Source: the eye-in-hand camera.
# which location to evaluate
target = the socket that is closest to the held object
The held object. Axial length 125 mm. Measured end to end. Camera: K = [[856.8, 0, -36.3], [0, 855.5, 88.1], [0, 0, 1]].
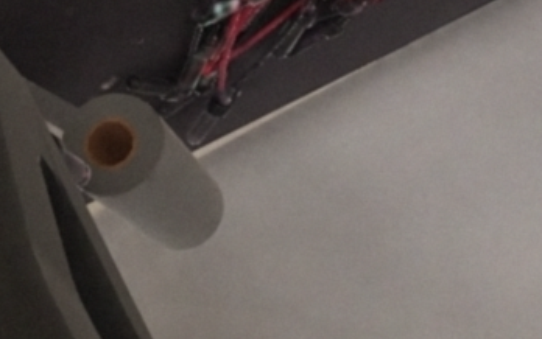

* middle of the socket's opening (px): (110, 143)
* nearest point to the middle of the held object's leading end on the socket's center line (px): (84, 119)
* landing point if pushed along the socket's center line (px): (107, 196)
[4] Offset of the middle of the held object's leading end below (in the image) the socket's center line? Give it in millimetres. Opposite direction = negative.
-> 8.3
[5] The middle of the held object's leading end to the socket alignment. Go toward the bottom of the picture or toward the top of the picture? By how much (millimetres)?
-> up, 8.3 mm
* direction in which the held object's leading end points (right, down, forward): [0.49, 0.34, 0.80]
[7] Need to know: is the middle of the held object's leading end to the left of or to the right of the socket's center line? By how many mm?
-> left, 1.1 mm
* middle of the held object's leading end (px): (80, 176)
